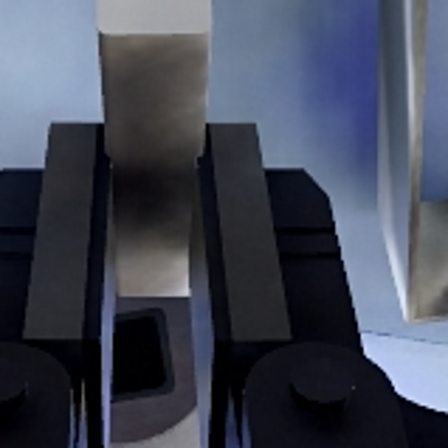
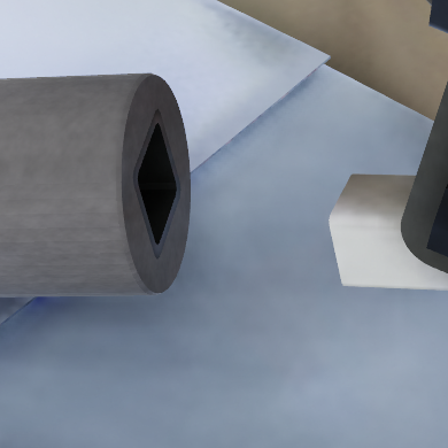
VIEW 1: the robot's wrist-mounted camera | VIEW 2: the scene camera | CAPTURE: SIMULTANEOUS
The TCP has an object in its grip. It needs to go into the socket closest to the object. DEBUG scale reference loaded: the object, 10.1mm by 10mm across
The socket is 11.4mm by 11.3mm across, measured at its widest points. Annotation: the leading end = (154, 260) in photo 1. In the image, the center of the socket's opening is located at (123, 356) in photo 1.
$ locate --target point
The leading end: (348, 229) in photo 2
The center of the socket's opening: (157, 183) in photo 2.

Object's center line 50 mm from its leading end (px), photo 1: (153, 17)
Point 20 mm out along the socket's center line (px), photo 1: (101, 296)
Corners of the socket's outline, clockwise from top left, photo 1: (81, 327), (156, 315), (166, 386), (88, 398)
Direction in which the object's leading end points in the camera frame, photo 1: [0.01, 0.43, 0.90]
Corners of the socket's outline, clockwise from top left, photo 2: (157, 118), (177, 189), (157, 249), (136, 178)
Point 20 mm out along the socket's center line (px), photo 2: (315, 180)
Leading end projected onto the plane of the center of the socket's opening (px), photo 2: (145, 233)
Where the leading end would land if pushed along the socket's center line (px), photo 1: (174, 340)
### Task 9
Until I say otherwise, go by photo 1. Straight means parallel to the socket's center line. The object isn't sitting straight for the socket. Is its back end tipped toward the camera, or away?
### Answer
Toward
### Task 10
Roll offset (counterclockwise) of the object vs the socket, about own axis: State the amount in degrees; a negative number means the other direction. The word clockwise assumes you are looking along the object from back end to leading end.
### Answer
-6
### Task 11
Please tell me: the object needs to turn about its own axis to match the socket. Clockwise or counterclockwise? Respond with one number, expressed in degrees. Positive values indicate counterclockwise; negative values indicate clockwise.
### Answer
6
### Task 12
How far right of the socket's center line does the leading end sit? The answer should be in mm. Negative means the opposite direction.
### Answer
7.8
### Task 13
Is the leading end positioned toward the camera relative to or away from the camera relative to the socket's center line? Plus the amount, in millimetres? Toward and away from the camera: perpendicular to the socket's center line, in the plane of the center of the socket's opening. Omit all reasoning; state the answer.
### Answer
Away, 0.1 mm
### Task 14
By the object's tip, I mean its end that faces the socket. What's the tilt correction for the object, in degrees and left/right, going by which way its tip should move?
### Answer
6° right
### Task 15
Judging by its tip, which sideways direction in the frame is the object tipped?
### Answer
Left
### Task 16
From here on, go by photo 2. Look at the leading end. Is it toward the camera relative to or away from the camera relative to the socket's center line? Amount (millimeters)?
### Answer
Toward, 5.1 mm
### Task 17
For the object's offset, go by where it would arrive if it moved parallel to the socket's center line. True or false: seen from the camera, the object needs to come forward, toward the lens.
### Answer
False
